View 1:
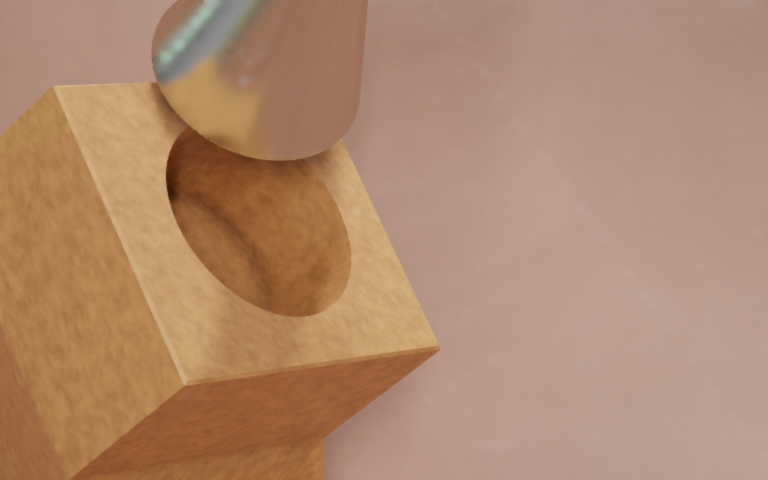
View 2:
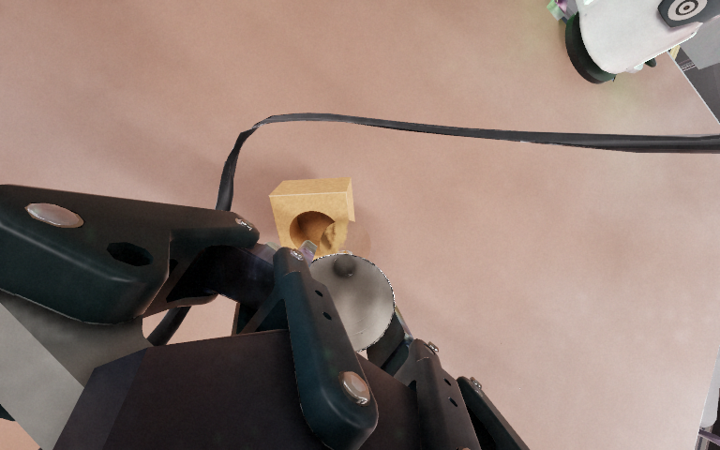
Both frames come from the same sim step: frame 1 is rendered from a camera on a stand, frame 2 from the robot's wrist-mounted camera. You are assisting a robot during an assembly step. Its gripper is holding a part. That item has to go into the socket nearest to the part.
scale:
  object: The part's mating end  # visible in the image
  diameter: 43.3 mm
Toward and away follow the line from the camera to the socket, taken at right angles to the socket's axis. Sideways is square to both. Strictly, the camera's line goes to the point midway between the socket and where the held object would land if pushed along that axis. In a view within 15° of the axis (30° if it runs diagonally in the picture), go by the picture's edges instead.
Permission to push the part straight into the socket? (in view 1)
No. Tilt the part's rear end 14° down in the image and 13° away from the camera, pivoting on its leading end. Move the part 22 mm down in the image and 18 mm toward the camera. Then guide it straight in.
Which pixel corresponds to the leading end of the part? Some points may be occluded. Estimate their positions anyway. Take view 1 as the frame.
(256,72)
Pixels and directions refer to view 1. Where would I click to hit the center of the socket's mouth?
(260,216)
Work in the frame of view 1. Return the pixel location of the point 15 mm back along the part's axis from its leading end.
(278,26)
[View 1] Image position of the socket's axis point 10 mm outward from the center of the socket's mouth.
(290,190)
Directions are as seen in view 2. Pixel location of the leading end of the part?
(345,245)
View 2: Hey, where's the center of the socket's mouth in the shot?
(314,234)
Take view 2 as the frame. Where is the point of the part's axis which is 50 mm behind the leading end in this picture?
(344,262)
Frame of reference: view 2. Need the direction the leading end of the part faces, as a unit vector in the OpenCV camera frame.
[-0.04, -0.16, 0.99]
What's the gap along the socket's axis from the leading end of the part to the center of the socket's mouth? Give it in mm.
9 mm
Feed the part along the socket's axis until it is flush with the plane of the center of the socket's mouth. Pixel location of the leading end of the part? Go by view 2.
(346,239)
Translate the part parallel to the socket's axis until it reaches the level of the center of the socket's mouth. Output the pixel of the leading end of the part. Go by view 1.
(229,96)
